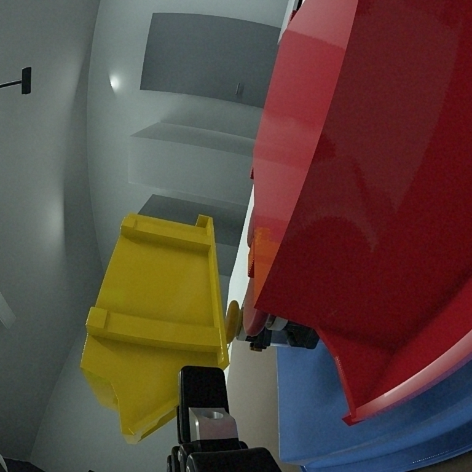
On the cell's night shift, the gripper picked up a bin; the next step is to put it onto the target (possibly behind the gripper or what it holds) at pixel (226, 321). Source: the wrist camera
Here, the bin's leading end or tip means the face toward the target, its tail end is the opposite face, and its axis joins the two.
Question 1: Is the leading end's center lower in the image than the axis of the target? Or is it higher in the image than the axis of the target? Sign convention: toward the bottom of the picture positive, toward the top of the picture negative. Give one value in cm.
-0.20
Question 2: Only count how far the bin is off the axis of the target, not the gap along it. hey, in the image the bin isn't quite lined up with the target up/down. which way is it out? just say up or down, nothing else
up
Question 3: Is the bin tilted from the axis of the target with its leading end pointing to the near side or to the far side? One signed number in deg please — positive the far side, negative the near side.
13
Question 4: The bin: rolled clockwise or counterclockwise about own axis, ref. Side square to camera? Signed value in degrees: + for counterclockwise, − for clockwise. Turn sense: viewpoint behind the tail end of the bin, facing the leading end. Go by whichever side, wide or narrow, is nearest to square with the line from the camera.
35
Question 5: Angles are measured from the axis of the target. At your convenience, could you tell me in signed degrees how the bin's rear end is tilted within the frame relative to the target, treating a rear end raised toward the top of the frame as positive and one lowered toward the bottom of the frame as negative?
-4°
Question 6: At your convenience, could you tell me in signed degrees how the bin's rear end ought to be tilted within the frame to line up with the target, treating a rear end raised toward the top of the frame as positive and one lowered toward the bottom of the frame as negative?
+4°
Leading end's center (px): [199, 314]
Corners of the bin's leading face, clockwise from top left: [212, 217], [230, 365], [189, 408], [186, 290]
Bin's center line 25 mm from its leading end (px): [170, 310]
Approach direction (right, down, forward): [0.98, 0.20, 0.07]
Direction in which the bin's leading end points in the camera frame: [0.93, 0.20, 0.31]
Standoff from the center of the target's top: 2.43 cm
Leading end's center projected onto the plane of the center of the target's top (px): [227, 319]
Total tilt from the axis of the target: 14 deg
